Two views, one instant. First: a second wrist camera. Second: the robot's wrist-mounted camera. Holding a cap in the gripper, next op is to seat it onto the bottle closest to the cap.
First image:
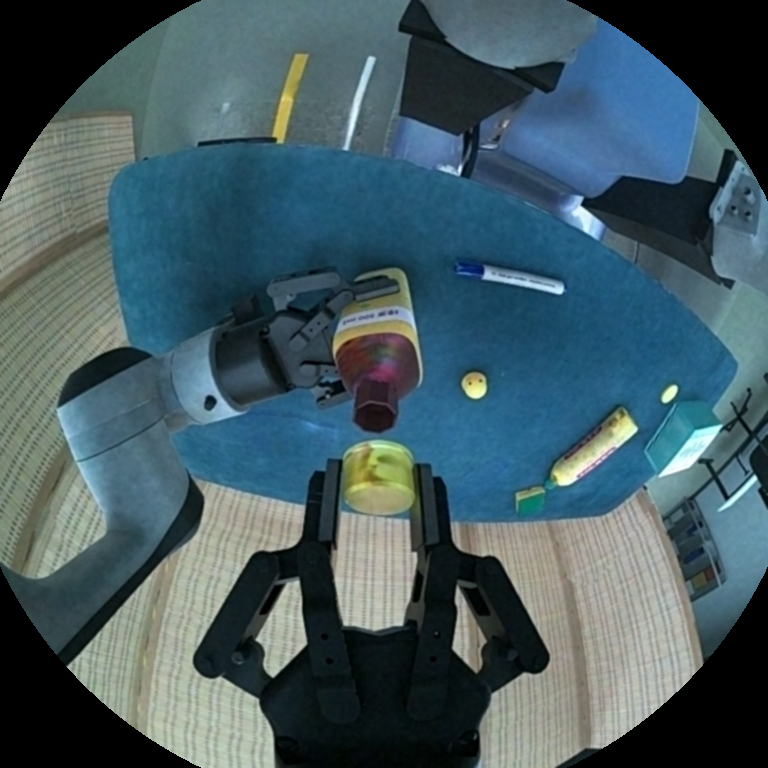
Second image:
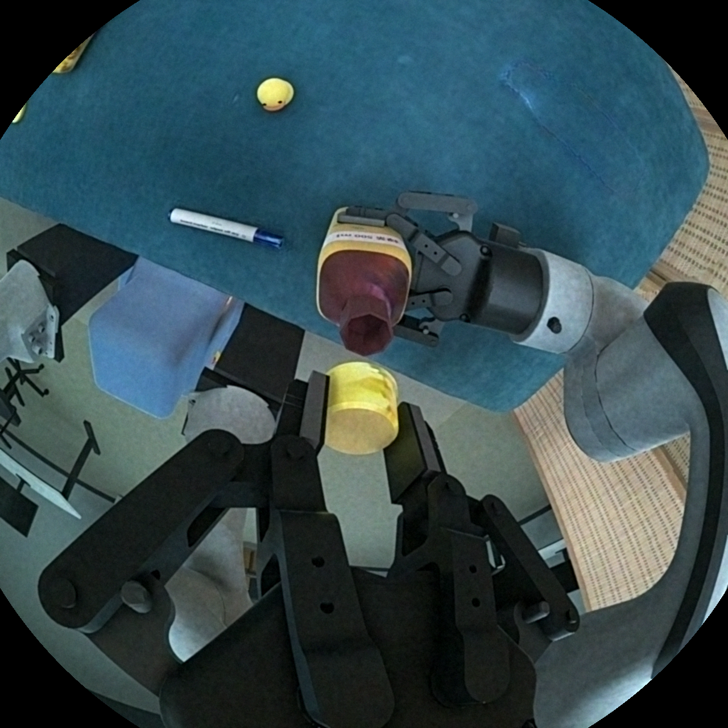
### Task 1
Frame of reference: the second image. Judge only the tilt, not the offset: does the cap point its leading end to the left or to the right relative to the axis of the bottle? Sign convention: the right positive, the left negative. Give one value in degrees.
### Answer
1.6
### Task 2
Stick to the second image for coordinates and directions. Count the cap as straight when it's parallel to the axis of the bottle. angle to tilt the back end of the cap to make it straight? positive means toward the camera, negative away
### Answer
-2.3°
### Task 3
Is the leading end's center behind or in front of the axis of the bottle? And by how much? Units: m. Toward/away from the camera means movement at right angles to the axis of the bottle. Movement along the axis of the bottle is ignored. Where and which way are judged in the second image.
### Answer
behind, 0.0048 m
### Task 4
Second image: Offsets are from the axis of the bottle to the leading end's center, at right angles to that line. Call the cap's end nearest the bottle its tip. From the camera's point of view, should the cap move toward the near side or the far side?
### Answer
Toward the near side.
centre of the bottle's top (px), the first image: [374, 418]
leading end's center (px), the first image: [378, 460]
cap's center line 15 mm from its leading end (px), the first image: [378, 487]
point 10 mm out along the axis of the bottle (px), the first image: [374, 431]
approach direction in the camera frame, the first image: [0.02, -0.62, 0.78]
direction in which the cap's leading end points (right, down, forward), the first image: [-0.02, -0.64, 0.76]
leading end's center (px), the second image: [358, 392]
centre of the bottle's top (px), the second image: [366, 335]
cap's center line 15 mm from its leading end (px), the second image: [357, 418]
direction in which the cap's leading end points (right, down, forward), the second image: [0.00, -0.61, 0.79]
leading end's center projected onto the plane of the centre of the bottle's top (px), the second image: [357, 343]
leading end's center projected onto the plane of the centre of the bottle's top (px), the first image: [379, 410]
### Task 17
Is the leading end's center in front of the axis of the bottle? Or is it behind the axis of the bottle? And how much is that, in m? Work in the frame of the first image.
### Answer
in front, 0.0064 m
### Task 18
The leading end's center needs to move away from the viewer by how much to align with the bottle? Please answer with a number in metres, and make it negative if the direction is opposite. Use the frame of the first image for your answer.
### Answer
0.0064
